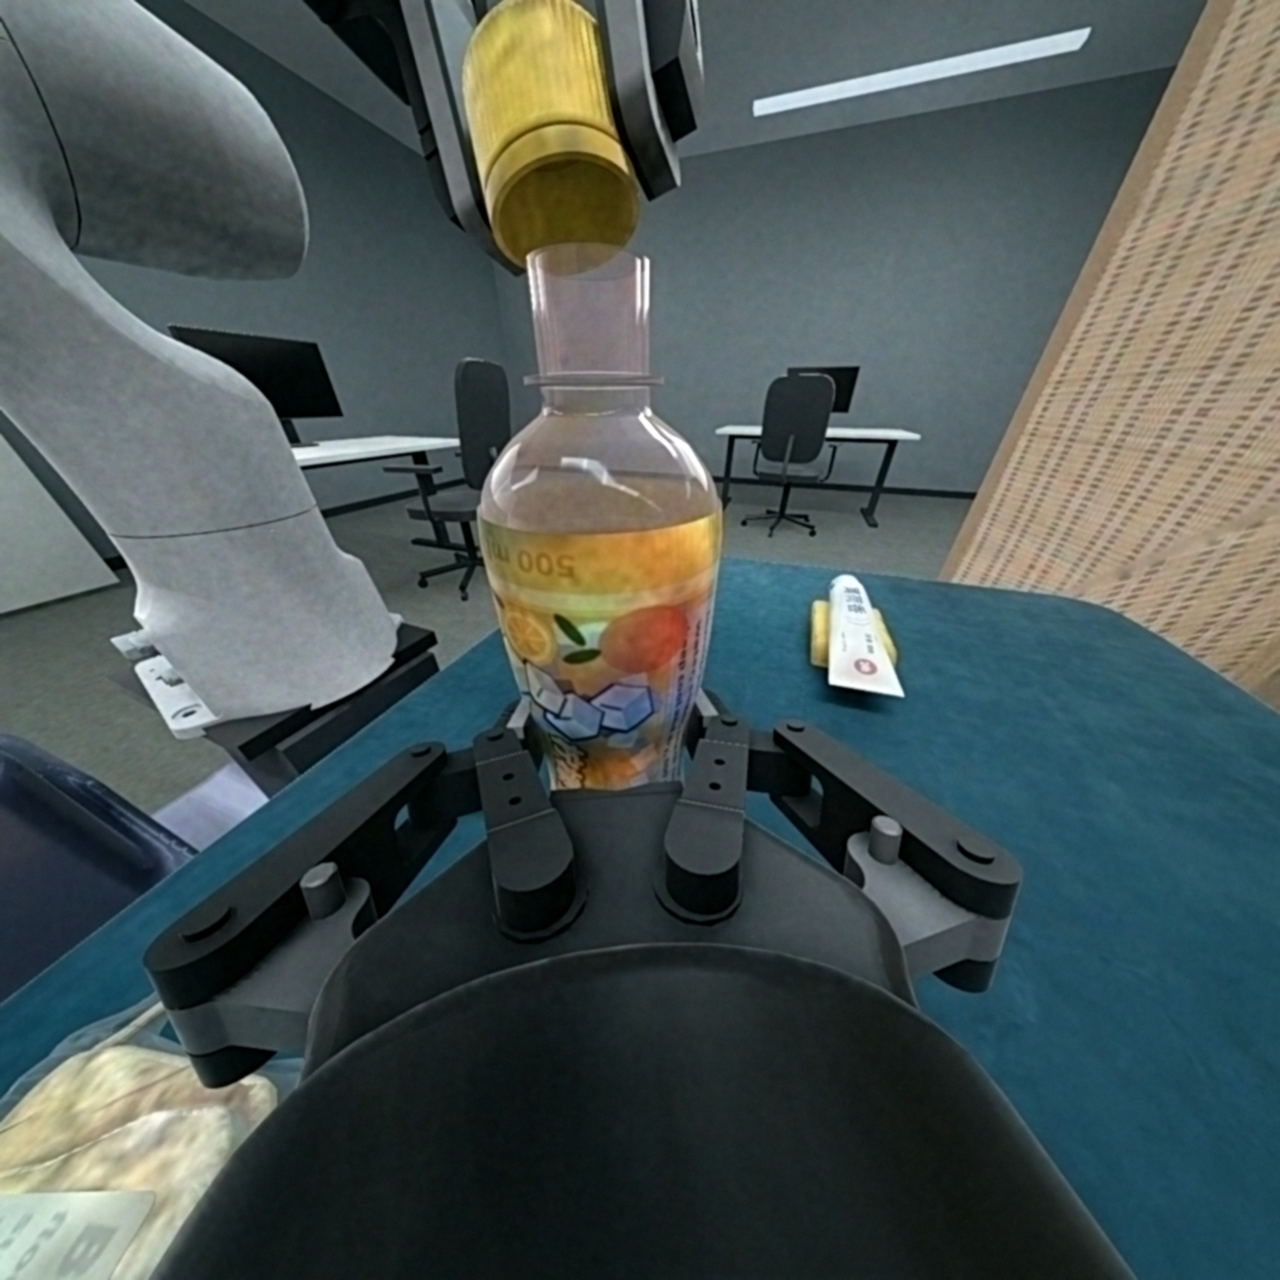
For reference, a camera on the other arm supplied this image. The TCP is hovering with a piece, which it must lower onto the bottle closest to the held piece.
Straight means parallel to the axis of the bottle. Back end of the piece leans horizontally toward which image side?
Left
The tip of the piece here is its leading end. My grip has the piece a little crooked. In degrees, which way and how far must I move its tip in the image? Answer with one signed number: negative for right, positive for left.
9°
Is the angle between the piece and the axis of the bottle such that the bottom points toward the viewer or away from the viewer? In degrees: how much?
17° toward
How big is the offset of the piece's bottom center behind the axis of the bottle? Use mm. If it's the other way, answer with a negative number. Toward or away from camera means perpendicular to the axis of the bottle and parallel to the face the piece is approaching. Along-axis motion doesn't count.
4.7
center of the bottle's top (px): (588, 263)
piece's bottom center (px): (567, 225)
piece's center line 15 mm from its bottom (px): (549, 129)
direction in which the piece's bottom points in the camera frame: [0.19, 0.94, 0.28]
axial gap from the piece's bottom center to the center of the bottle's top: 6.7 mm
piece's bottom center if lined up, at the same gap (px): (586, 216)
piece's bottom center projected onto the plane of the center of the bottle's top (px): (570, 269)
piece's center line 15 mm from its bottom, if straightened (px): (559, 108)
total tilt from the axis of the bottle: 19°
